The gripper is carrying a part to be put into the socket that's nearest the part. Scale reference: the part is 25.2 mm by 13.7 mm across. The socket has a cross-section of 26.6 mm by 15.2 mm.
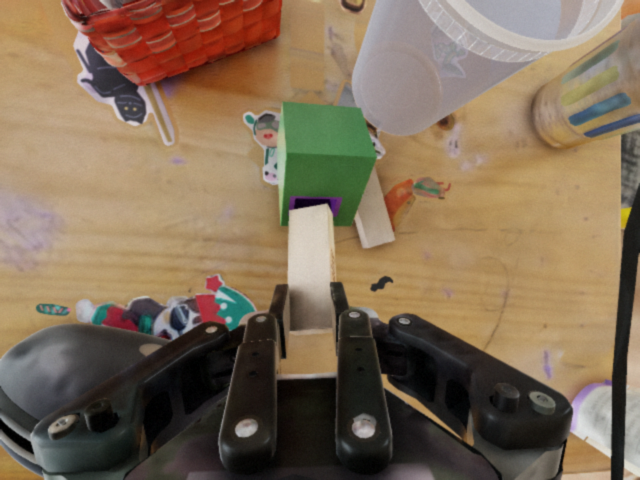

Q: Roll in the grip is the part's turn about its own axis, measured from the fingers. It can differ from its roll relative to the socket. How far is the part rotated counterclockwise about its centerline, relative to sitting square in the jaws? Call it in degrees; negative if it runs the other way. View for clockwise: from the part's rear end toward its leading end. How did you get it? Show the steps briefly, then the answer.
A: Across its leading end, its midline runs from (292, 215) to (330, 208)
Square in the fingers, that would run from (291, 212) to (330, 211)
So it's rolled about 17° counterclockwise
So: 17
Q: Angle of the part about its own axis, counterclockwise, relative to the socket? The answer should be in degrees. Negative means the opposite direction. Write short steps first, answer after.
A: Across its leading end, its midline runs from (292, 215) to (330, 208)
Matched to the socket, that would run from (291, 210) to (330, 213)
So it's rolled about 25° counterclockwise
So: 25
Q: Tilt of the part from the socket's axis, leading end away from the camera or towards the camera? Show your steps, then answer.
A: If it were straight, the part would be seen about 50° from end-on
It's seen about 58° from end-on
Its rear end leans 58 - 50 = 8° away from the camera, so its leading end points towards the camera
So: towards
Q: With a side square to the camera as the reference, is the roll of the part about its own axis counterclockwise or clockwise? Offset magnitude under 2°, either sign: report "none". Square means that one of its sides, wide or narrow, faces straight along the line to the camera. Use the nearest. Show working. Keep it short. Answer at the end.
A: Across its leading end, its midline runs from (292, 215) to (330, 208)
Square to the camera, that would run from (291, 212) to (330, 211)
So it's rolled about 17° counterclockwise
So: counterclockwise
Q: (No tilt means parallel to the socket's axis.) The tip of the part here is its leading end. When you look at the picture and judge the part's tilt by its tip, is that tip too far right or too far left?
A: The tip is too far right.
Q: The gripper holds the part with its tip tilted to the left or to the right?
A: The tip is tilted to the right.
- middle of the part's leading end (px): (311, 212)
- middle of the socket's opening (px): (314, 206)
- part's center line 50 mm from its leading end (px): (312, 287)
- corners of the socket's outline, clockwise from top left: (295, 198), (337, 199), (332, 214), (293, 214)
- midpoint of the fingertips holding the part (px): (308, 299)
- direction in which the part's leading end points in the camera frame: [-0.03, -0.90, 0.44]
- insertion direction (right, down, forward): [-0.11, -0.81, 0.57]
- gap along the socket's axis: 4.3 mm
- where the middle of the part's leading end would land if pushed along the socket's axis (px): (310, 207)
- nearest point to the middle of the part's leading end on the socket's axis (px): (315, 211)
